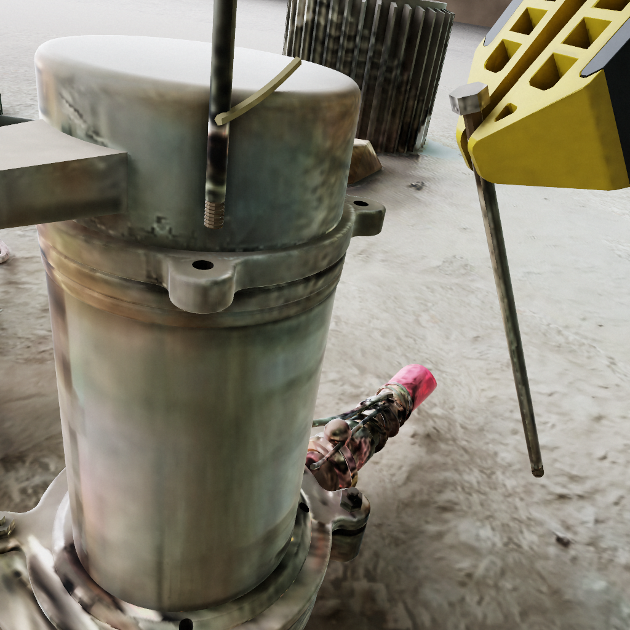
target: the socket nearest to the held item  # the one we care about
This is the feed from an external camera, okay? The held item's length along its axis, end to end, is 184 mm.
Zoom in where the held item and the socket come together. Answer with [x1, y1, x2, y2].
[90, 90, 310, 310]
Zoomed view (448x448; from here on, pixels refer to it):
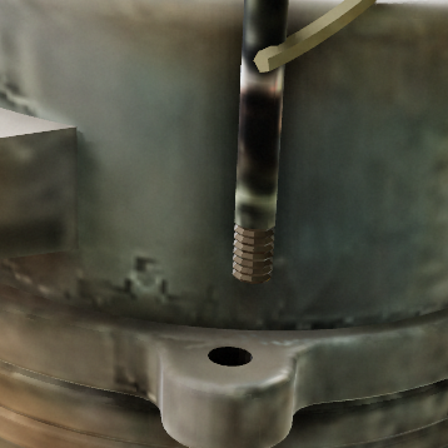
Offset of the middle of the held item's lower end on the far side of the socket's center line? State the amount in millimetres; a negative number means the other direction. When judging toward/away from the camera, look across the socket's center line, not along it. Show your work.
Bottom at (252, 277), socket at (230, 356)
Gap along the axis ≈ 10.8 mm
Pushed straight in, it lands at (248, 350)
Its miss has a component of 7.2 px farther from the camera
Scale that way ≈ 3.3 px/mm
Offset = 7.2 / 3.3 = 2.2 mm
Final answer: 2.2
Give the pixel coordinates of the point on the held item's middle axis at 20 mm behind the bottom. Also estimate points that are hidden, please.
(259, 126)
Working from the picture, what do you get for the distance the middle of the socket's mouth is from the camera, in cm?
16.2 cm
